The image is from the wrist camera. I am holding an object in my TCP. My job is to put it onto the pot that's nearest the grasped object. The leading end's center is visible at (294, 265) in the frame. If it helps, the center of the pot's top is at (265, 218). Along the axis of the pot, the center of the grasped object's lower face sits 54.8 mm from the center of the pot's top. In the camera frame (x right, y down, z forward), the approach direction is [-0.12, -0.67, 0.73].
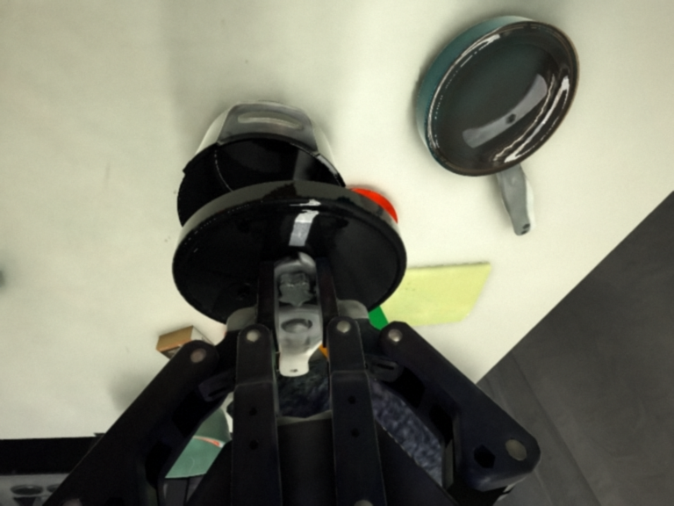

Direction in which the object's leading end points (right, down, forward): [-0.11, -0.78, 0.62]
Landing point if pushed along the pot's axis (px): (291, 209)

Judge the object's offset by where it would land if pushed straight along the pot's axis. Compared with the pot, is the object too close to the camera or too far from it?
Too close

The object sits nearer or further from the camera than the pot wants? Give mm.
Nearer, 7.7 mm.

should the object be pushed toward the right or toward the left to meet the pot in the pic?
toward the left

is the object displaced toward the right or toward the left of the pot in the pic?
toward the right

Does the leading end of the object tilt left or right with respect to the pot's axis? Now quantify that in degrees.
0.5° left

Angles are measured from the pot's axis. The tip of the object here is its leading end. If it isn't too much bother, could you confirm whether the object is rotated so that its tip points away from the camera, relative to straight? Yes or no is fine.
No

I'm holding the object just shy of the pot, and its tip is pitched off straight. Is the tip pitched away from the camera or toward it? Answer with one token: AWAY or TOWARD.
TOWARD
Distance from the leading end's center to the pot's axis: 19.2 mm
